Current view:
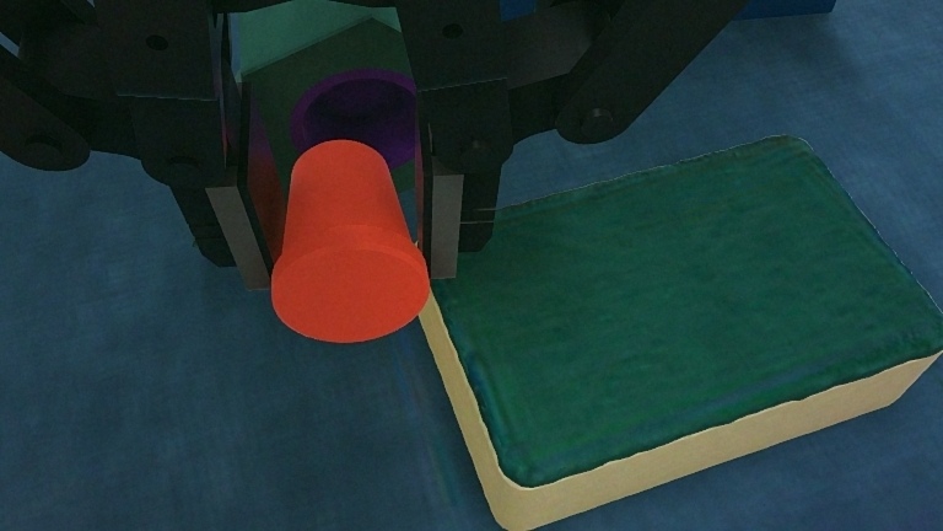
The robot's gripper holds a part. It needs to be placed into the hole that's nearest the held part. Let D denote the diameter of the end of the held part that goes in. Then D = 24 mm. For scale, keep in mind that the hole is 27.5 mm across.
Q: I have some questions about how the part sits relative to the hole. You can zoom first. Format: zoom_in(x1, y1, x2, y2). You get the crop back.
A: zoom_in(110, 60, 500, 450)
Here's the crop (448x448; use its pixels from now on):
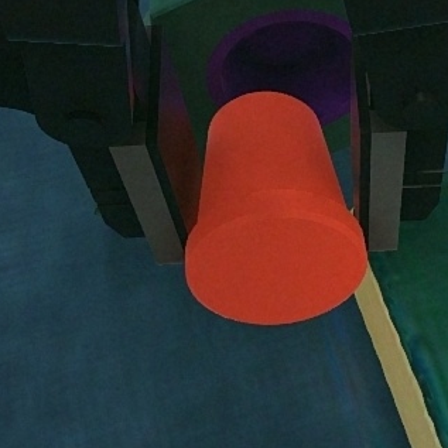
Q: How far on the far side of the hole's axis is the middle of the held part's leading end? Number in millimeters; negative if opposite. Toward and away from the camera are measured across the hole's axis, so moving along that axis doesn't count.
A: -1.7
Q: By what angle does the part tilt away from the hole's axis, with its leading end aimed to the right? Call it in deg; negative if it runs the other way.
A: 1
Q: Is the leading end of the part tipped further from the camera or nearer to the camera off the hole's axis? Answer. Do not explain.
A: Further
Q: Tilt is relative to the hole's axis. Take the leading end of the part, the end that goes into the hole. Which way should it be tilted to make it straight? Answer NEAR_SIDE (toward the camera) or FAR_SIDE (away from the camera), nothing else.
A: NEAR_SIDE
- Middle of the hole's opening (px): [292, 75]
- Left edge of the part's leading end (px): [208, 137]
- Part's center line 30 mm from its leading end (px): [276, 255]
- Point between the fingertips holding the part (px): [275, 191]
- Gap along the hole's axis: 15.1 mm
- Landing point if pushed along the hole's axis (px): [256, 73]
